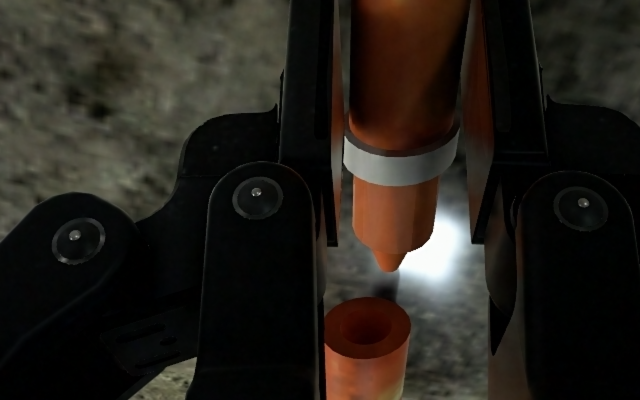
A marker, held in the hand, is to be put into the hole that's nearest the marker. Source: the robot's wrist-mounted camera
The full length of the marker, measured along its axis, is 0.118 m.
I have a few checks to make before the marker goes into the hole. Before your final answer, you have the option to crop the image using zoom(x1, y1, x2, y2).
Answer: zoom(210, 60, 540, 390)
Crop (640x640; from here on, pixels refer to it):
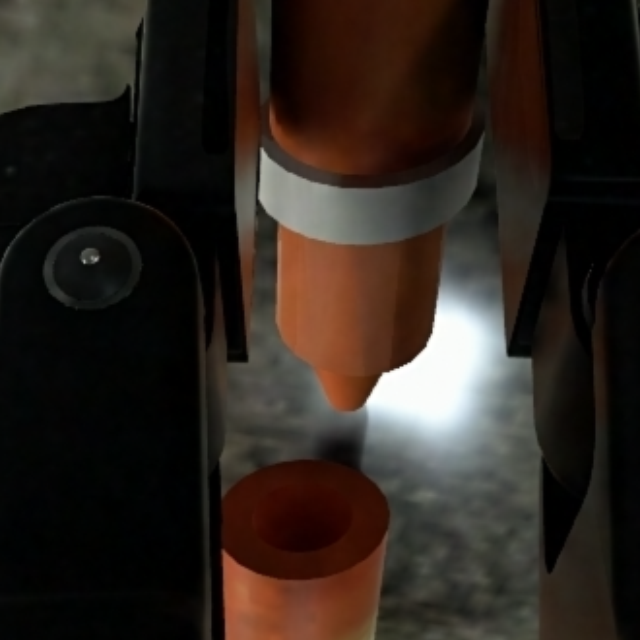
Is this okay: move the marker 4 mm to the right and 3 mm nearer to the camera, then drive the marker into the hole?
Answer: No. That move goes the wrong way. Tilt the marker's rear end 8° further from the camera, pivoting on its leading end. Move the marker 4 mm to the left and 3 mm nearer to the camera. Then guide it straight in.
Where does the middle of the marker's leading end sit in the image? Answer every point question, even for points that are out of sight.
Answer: (347, 397)
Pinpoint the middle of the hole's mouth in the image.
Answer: (302, 517)
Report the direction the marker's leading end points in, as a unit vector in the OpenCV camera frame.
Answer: [0.02, 0.73, 0.68]
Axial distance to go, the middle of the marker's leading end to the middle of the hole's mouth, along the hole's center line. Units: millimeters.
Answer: 15 mm
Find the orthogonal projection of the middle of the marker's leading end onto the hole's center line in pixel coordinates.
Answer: (308, 412)
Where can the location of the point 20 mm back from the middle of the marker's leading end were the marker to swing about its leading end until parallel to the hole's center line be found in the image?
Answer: (360, 238)
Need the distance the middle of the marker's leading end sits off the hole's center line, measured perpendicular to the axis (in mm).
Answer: 5 mm
